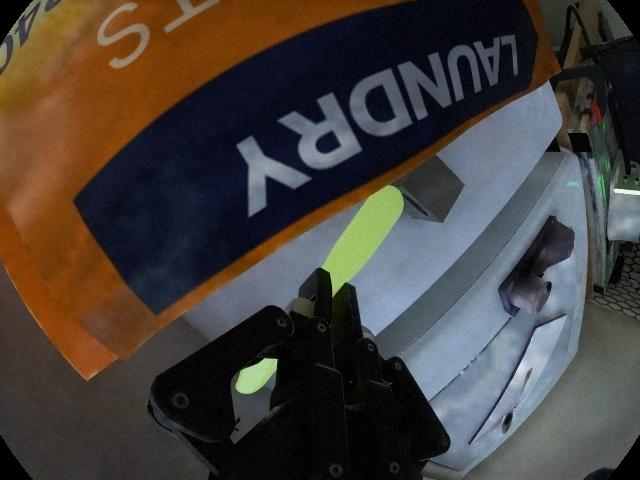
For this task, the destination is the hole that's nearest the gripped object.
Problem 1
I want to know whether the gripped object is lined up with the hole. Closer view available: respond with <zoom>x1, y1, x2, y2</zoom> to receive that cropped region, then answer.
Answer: <zoom>300, 130, 490, 320</zoom>
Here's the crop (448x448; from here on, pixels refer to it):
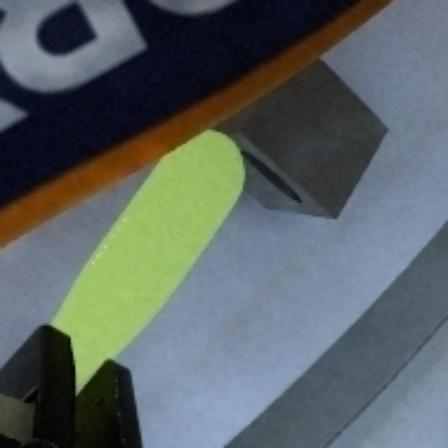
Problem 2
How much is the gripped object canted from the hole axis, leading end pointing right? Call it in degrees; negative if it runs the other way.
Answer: 2
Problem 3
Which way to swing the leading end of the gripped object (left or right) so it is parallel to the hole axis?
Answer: left
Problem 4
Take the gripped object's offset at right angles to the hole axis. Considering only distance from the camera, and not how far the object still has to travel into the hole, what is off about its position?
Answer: It is too close to the camera
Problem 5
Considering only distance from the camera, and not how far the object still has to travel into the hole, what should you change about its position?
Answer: Move it farther from the camera
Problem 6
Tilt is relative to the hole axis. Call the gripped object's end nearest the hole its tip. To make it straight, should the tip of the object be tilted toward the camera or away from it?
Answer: The tip should be tilted 4° away from the camera.
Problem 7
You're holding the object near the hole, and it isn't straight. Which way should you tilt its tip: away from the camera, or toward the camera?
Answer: away
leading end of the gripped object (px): (229, 138)
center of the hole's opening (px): (272, 177)
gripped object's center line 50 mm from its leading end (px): (107, 303)
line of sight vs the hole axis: 74°
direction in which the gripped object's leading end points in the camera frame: [0.59, -0.80, -0.11]
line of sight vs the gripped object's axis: 77°
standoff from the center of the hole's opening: 2.4 mm
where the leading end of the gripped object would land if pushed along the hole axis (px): (234, 131)
